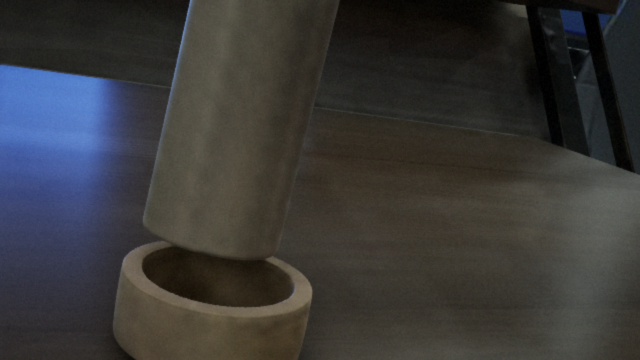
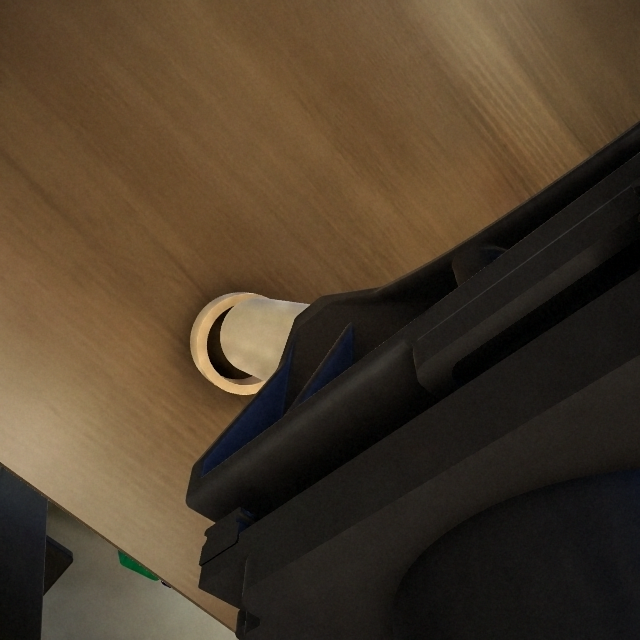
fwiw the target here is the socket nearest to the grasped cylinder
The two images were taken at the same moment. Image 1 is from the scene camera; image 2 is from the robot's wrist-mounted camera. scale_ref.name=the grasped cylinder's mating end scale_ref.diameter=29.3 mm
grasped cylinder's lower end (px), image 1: (210, 237)
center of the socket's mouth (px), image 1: (219, 273)
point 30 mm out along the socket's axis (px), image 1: (245, 137)
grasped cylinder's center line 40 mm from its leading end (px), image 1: (254, 53)
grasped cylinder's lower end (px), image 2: (256, 335)
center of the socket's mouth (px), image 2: (248, 344)
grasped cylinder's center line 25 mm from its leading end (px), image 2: (281, 342)
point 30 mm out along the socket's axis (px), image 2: (270, 353)
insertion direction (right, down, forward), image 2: [-0.37, -0.07, 0.93]
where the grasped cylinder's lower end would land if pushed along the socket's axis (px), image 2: (251, 333)
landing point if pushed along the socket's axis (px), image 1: (205, 265)
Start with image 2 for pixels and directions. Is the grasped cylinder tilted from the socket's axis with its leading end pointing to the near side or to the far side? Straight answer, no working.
near side
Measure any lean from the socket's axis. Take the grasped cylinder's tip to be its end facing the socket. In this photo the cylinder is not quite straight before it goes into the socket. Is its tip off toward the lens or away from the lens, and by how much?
Toward the lens, 5°
